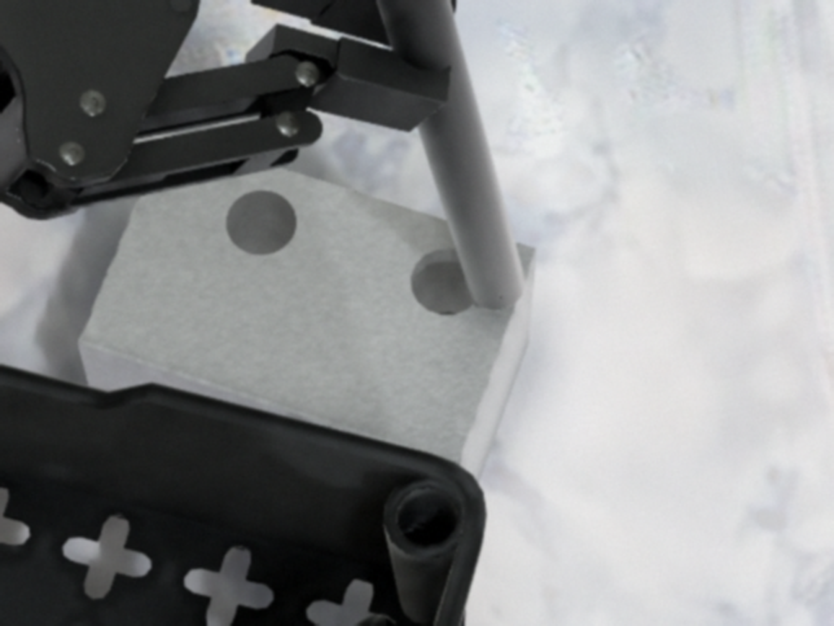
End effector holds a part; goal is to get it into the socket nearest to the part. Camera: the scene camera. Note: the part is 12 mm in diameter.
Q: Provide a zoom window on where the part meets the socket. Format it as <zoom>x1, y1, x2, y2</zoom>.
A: <zoom>300, 80, 560, 340</zoom>
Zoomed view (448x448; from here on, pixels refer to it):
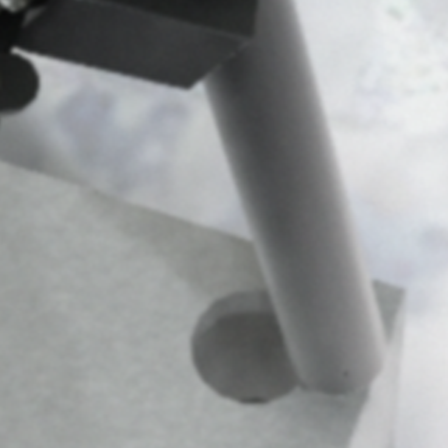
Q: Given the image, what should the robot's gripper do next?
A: Tilt the part's upper end 7° right and 3° away from the camera, pivoting on its leading end. Shift the part 11 mm left and 2 mm away from the camera. Then slide it straight in.
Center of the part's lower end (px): [339, 352]
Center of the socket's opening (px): [252, 346]
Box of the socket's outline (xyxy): [191, 290, 314, 403]
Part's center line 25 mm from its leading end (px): [319, 283]
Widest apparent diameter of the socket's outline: 124 px
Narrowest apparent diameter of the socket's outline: 113 px
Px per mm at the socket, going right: 7.9
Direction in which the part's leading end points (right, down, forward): [0.12, 0.33, 0.94]
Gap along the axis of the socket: 4 mm
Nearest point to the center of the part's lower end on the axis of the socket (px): [253, 333]
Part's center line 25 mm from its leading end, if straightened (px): [344, 272]
